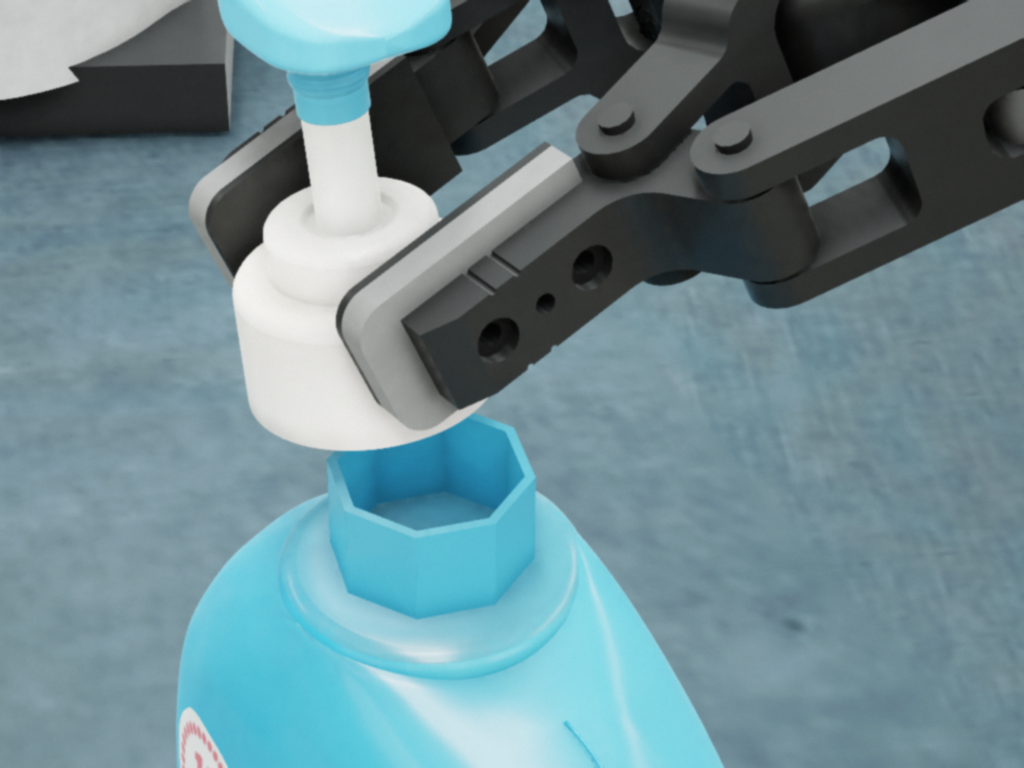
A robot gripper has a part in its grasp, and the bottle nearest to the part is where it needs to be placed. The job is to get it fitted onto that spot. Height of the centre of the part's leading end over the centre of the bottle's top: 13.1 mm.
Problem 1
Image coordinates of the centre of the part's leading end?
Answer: (373, 381)
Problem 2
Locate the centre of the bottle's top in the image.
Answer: (431, 468)
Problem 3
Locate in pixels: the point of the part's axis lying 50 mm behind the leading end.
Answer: (327, 61)
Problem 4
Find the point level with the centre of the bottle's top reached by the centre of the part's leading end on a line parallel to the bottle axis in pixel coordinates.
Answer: (375, 452)
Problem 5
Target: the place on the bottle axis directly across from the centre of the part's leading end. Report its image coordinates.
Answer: (429, 397)
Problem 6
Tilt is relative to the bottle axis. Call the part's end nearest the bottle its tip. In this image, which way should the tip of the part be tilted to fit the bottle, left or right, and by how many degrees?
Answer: Left, 5 degrees
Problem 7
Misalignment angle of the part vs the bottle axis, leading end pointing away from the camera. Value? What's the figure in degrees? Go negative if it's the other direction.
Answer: -7
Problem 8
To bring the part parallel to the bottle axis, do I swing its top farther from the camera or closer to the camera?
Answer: Closer
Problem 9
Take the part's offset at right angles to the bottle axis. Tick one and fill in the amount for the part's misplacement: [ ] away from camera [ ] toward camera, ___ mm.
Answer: Away from camera, 3.8 mm
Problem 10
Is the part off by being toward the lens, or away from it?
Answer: Away from the lens, 3.8 mm.
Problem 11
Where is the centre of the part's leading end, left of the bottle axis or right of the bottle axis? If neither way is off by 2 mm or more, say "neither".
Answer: Left
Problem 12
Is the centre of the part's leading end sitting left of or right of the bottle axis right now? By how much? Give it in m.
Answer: Left, 0.0079 m
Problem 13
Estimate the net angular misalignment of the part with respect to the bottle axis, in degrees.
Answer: 9 deg
